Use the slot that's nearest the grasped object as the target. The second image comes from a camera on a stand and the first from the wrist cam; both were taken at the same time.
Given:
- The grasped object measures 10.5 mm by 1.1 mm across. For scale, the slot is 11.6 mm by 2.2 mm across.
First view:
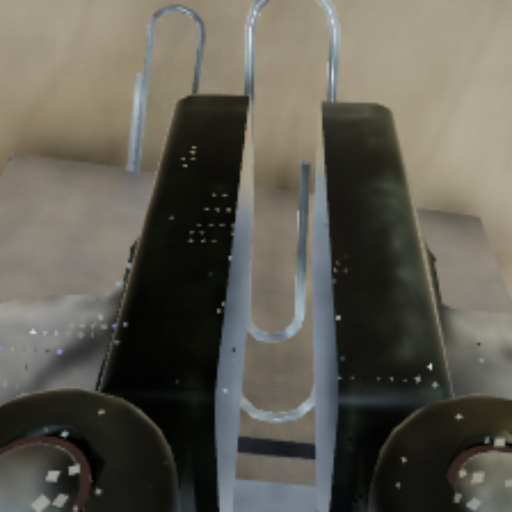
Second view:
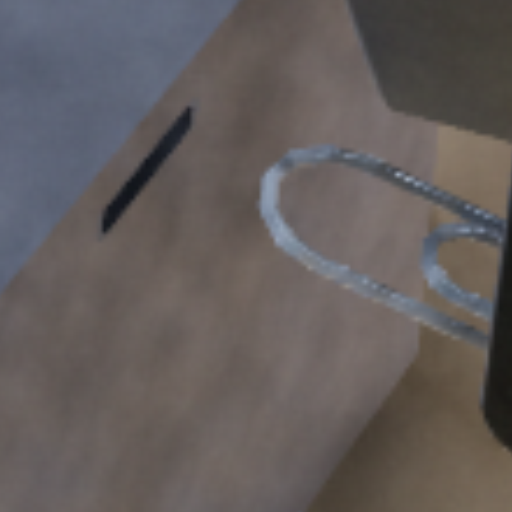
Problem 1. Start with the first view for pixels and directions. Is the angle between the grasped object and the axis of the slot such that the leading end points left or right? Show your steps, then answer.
Leading end at [275, 422]
30 mm back along its center line: [282, 171]
If it were straight, that would be at [330, 211]
The difference has a component of 59.0 px left
At about 10.28 px/mm, that's 59.0 / 10.28 = 5.7 mm
Its rear end leans asin(5.7 / 30) = 11° that way, so its leading end points right
Final answer: right

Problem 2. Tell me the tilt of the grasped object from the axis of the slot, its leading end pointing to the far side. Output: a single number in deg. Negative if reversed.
-12

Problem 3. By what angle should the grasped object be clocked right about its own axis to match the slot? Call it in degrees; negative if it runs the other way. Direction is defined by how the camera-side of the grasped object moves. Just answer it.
+1

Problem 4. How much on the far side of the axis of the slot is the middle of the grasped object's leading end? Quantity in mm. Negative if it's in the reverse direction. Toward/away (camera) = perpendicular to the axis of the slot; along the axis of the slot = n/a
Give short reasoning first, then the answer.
The first view: leading end at [275, 422], slot at [271, 447]
The second view: leading end at [262, 175], slot at [147, 168]
Let g be the gap along the axis, d the offset away from the first view's camera, and s the offset to the right in the first view
s ≈ -0.2 mm
In the first view it looks 2.7 mm out along the axis: 0.61 g + 0.79 d = 2.7
In the second view it looks 6.5 mm out along the axis: 0.94 g + 0.18 d - 0.29 s = 6.5
Solving: g = 7.3 mm, d = -2.2 mm
Final answer: -2.2
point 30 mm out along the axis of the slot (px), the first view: [321, 256]
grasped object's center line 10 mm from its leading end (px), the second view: [415, 247]
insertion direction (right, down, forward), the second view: [-0.89, -0.37, 0.25]
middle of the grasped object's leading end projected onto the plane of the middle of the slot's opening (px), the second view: [154, 134]
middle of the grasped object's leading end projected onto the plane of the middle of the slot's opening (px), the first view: [265, 463]
